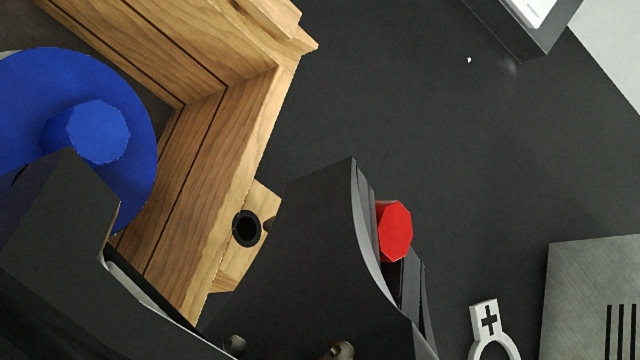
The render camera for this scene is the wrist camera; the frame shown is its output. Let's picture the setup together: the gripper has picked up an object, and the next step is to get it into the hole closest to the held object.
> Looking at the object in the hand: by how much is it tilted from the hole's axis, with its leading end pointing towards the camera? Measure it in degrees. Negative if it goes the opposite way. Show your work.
Leading end at (265, 225)
30 mm back along its center line: (345, 229)
If it were straight, that would be at (340, 212)
The difference has a component of 3.1 px further from the camera
At about 2.63 px/mm, that's 3.1 / 2.63 = 1.2 mm
Its tail end leans asin(1.2 / 30) = 2° that way, so its leading end points nearer to the camera
Answer: 2
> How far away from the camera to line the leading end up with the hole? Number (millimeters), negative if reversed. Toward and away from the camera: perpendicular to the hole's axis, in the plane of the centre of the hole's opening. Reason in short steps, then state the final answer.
Leading end at (265, 225), hole at (246, 228)
Gap along the axis ≈ 3.4 mm
Pushed straight in, it lands at (257, 227)
Its miss has a component of 11.2 px further from the camera
Scale that way ≈ 2.68 px/mm
Offset = 11.2 / 2.68 = 4.2 mm
Answer: -4.2
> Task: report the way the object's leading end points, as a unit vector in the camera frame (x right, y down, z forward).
[-0.75, 0.01, 0.67]
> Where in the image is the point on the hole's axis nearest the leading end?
(254, 227)
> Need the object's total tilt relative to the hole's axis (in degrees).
9
